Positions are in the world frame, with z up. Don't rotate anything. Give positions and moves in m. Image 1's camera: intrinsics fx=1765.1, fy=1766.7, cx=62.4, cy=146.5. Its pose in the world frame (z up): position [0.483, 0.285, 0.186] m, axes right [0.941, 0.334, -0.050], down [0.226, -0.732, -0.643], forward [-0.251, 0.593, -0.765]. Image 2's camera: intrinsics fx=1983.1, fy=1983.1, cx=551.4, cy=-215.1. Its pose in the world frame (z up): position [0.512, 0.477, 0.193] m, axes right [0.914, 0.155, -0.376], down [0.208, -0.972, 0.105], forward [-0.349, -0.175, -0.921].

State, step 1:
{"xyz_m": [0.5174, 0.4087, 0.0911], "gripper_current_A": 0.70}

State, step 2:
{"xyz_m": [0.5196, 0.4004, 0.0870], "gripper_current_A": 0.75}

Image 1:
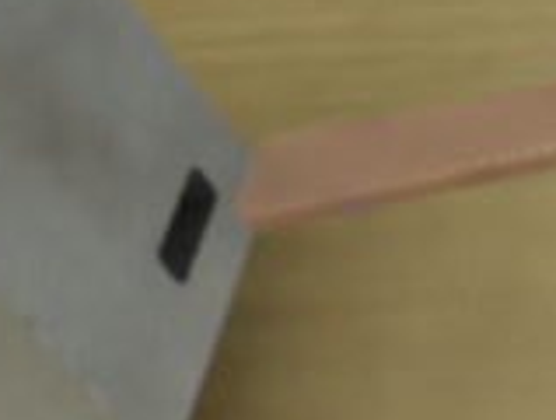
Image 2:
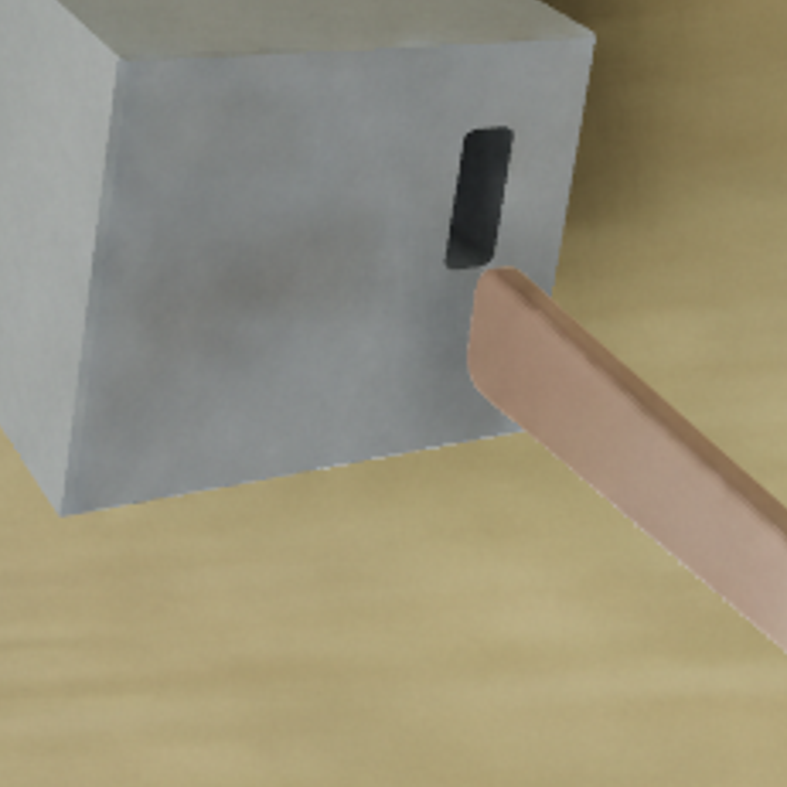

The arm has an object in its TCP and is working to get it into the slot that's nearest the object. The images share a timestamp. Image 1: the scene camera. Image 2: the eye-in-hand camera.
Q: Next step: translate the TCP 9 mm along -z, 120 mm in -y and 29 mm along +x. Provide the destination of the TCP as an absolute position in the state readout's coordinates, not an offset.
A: [0.5486, 0.2804, 0.0780]

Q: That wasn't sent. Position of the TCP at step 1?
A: [0.5174, 0.4087, 0.0911]
